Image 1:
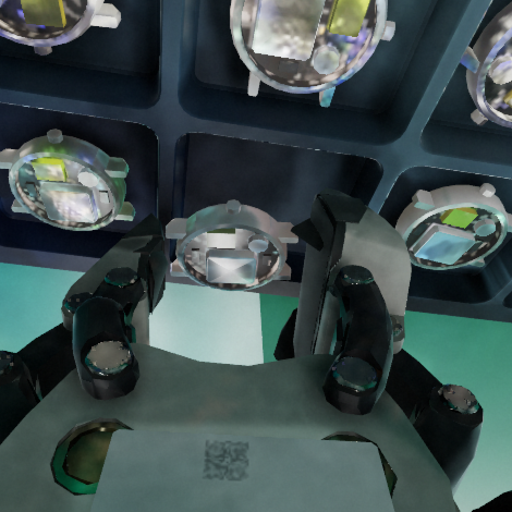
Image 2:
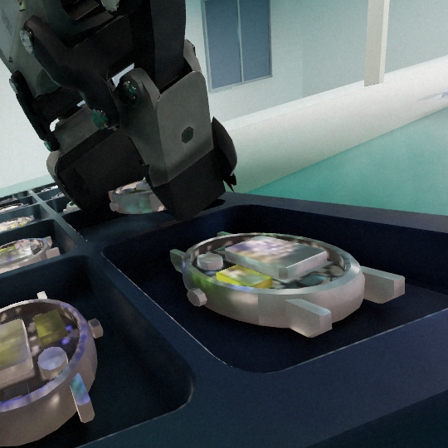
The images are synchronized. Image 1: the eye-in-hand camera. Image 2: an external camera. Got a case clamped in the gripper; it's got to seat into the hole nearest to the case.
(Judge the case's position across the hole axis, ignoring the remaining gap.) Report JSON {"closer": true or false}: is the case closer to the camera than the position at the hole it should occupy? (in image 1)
{"closer": false}
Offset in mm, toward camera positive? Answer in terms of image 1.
-6.8 mm
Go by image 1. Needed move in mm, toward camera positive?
6.8 mm
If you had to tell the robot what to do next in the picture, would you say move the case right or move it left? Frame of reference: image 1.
I'd say move it right.
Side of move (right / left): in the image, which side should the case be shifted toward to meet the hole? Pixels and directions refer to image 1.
Right
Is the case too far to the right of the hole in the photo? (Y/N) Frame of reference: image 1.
N
